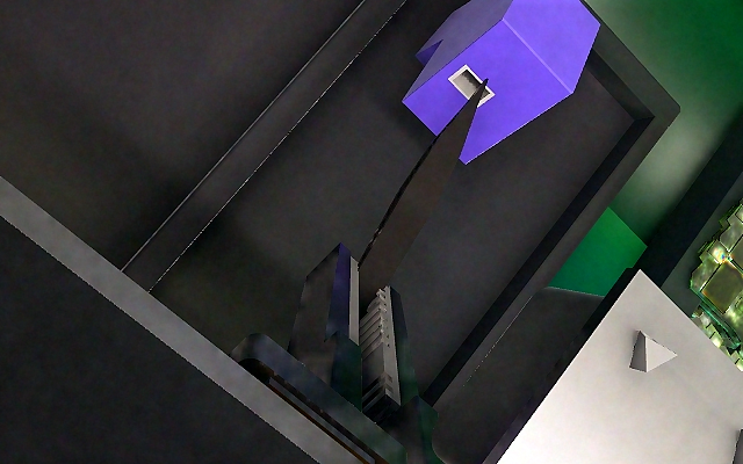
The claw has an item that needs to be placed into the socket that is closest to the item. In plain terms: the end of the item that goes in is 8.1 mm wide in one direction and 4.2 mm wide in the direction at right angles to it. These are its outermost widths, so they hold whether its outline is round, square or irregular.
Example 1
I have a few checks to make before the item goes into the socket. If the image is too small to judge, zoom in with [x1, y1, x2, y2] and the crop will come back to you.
[440, 20, 580, 160]
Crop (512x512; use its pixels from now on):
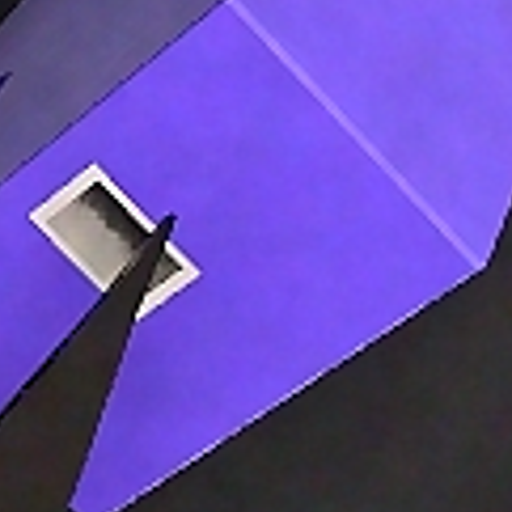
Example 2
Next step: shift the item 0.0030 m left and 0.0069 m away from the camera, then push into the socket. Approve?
Not yet. Tilt the item's tail end 5 degrees toward the camera, pivoting on its leading end. Then make that move, and push it straight in.
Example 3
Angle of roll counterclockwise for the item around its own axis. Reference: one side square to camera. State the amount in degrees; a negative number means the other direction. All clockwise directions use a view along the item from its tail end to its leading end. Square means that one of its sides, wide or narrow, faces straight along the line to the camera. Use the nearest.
-20
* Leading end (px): (168, 219)
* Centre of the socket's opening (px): (114, 244)
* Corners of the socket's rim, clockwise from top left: (45, 221), (98, 179), (183, 268), (129, 307)
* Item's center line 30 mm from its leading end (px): (36, 437)
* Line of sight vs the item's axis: 40 degrees
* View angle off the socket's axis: 36 degrees
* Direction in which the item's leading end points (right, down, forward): [0.43, -0.68, 0.59]
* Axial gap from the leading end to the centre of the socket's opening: 0.0027 m
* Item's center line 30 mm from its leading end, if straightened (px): (57, 419)
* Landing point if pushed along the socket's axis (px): (177, 203)
